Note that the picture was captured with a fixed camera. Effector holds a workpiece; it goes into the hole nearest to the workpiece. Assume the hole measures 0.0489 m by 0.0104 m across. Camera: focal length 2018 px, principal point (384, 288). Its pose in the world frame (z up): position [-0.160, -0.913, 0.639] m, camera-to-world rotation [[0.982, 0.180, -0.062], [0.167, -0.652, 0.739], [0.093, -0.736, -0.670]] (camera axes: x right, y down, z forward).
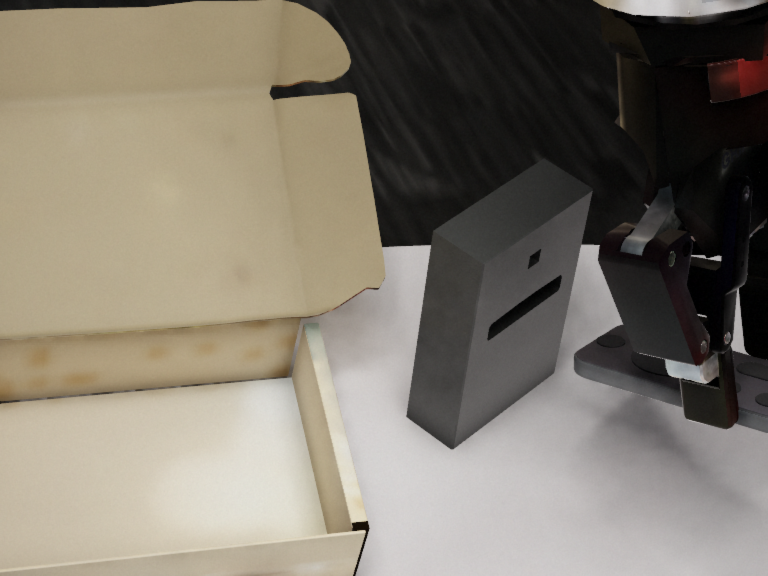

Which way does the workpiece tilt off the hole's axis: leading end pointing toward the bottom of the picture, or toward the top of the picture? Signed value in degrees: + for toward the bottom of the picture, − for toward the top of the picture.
+15
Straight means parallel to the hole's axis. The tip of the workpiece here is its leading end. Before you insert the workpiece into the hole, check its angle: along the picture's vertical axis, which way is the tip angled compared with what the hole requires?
Down
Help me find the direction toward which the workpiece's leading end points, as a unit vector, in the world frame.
[-0.86, 0.43, -0.28]
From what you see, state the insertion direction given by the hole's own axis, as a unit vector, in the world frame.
[-0.84, 0.55, 0.00]
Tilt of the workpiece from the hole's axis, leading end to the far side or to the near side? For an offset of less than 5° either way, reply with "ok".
far side
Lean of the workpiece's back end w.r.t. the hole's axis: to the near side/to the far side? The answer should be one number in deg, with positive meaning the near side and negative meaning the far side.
+8
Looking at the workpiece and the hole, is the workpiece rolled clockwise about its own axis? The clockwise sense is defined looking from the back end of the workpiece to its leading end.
yes
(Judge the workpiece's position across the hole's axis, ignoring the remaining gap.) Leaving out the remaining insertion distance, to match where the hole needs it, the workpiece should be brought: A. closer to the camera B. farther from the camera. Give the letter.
A
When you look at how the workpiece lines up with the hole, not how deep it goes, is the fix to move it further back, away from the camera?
No
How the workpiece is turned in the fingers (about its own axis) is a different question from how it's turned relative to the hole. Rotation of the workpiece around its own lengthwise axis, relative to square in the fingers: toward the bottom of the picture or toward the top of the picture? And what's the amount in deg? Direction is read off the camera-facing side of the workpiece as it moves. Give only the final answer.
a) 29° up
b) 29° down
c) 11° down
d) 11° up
d
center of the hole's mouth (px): (525, 306)
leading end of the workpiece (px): (594, 345)
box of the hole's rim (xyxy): [487, 276, 561, 339]
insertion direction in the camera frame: [-0.73, -0.51, 0.46]
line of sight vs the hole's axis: 67°
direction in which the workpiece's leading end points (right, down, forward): [-0.80, -0.23, 0.56]
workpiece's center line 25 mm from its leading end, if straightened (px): (641, 377)
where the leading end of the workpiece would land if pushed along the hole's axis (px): (533, 305)
